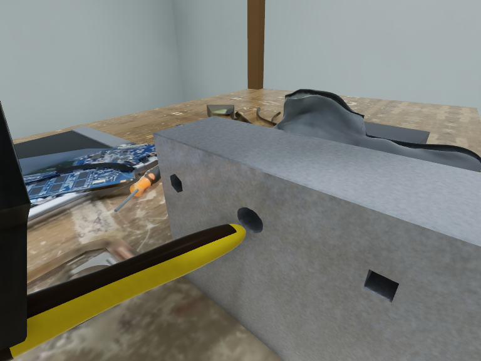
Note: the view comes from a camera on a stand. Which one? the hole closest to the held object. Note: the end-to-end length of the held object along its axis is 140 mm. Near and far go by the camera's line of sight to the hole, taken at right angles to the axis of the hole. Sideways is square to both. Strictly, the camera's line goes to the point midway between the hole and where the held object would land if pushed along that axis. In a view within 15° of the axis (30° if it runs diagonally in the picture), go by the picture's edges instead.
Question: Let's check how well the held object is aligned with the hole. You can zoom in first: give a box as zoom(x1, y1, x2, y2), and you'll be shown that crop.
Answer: zoom(120, 180, 280, 340)
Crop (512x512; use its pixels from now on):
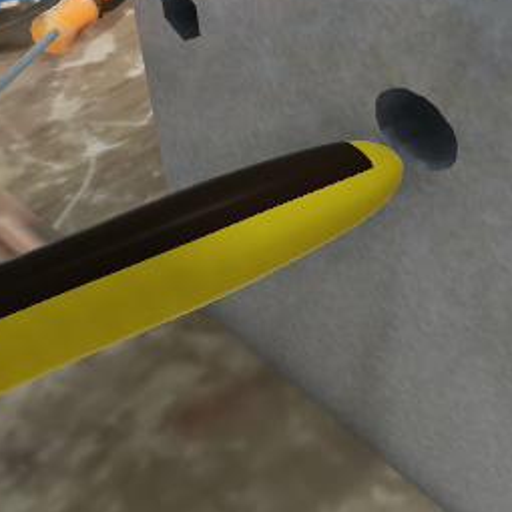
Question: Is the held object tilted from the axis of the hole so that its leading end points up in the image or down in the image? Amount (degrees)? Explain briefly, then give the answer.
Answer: Leading end at (391, 160)
30 mm back along its center line: (152, 262)
If it were straight, that would be at (176, 323)
The difference has a component of 62.7 px up in the image
At about 11.11 px/mm, that's 62.7 / 11.11 = 5.6 mm
Its rear end leans asin(5.6 / 30) = 11° that way, so its leading end points down in the image
So: 11° down
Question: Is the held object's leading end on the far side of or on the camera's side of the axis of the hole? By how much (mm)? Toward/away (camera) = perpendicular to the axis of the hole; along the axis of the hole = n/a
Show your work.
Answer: Leading end at (391, 160), hole at (414, 129)
Gap along the axis ≈ 3.3 mm
Pushed straight in, it lands at (409, 146)
Its miss has a component of 14.4 px away from the camera
Scale that way ≈ 5.25 px/mm
Offset = 14.4 / 5.25 = 2.7 mm
So: 2.7 mm to the far side
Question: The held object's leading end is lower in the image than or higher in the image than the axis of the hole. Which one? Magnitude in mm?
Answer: 1.2 mm lower
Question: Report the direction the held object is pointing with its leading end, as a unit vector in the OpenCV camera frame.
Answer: [0.73, -0.18, 0.66]
